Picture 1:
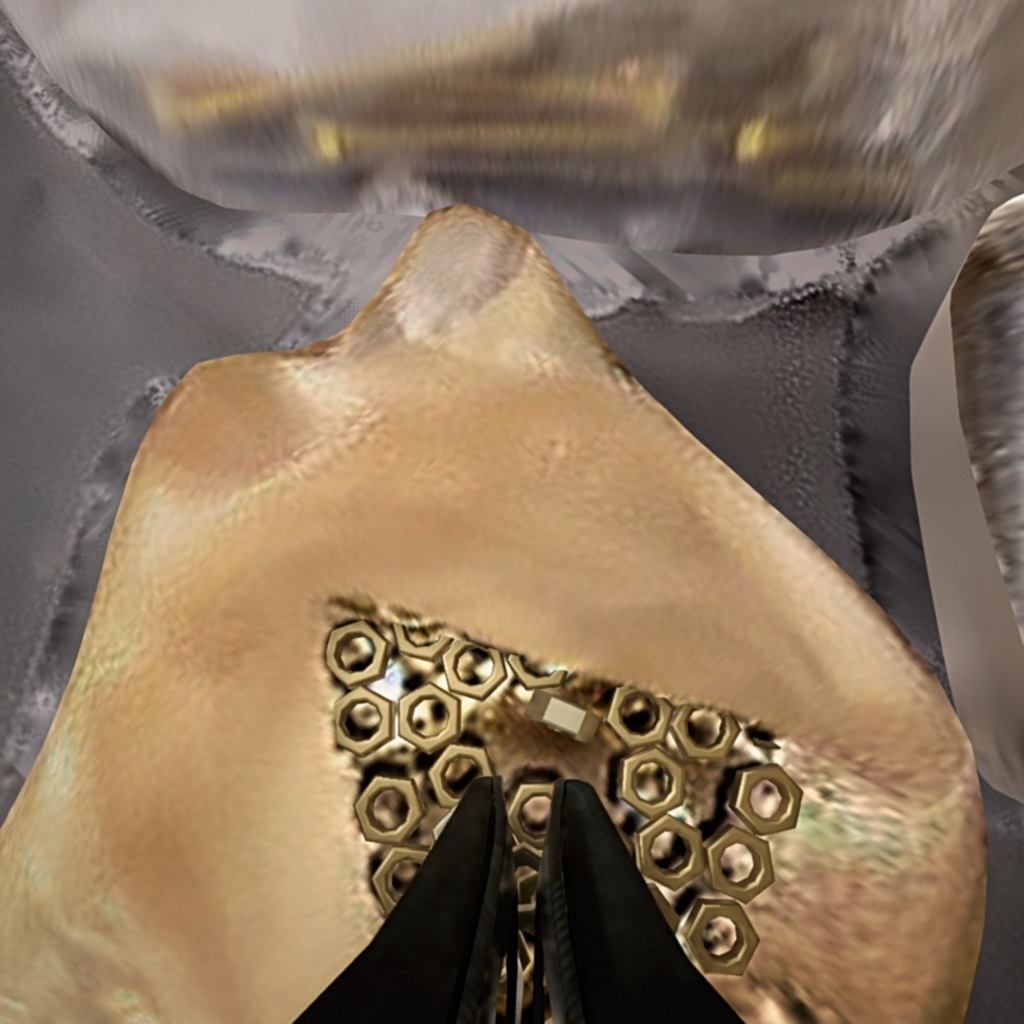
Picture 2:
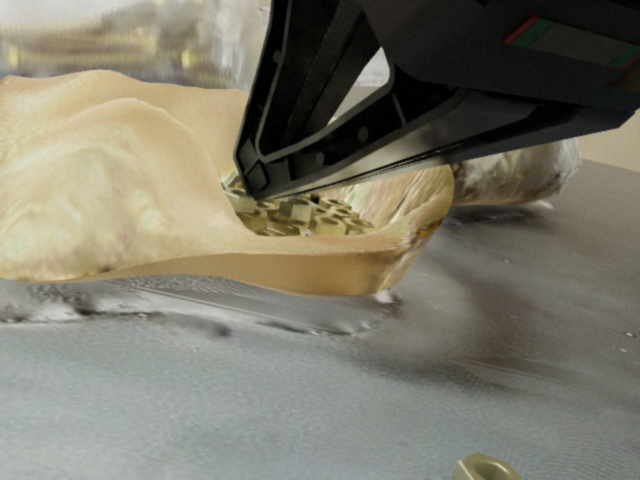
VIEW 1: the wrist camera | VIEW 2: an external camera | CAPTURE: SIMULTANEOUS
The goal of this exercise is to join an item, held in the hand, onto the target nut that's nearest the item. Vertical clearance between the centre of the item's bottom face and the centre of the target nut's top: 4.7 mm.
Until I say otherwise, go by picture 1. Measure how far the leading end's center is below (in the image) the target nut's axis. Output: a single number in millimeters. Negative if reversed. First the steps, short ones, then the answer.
Leading end at [523, 882], target nut at [493, 957]
Gap along the axis ≈ 4.7 mm
Pushed straight on, it lands at [522, 876]
Its miss has a component of 80.9 px toward the top of the picture
Scale that way ≈ 8.99 px/mm
Offset = 80.9 / 8.99 = 9.0 mm
Answer: -9.0
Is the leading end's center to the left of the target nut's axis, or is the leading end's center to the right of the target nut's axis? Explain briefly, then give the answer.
Leading end at [523, 882], target nut at [493, 957]
Gap along the axis ≈ 4.7 mm
Pushed straight on, it lands at [522, 876]
Its miss has a component of 29.3 px right
Scale that way ≈ 8.26 px/mm
Offset = 29.3 / 8.26 = 3.5 mm
Answer: Right
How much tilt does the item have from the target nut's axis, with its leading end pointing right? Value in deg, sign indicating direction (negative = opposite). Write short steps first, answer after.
Leading end at [523, 882]
10 mm back along its center line: [522, 902]
If it were straight, that would be at [524, 896]
The difference has a component of 2.2 px left
At about 9.45 px/mm, that's 2.2 / 9.45 = 0.2 mm
Its back end leans asin(0.2 / 10) = 1° that way, so its leading end points right
Answer: +1
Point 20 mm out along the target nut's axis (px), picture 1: [489, 1006]
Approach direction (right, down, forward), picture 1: [0.00, 0.26, 0.97]
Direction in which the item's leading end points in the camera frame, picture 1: [0.02, 0.21, 0.98]
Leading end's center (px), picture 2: [275, 195]
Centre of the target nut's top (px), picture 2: [283, 227]
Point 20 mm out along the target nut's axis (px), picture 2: [303, 143]
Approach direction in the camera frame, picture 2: [-0.24, 0.93, 0.28]
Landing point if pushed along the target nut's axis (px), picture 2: [271, 213]
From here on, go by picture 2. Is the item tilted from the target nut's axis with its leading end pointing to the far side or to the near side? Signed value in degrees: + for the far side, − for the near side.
+3
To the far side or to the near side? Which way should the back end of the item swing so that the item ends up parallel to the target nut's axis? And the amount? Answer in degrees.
Far side, 3°
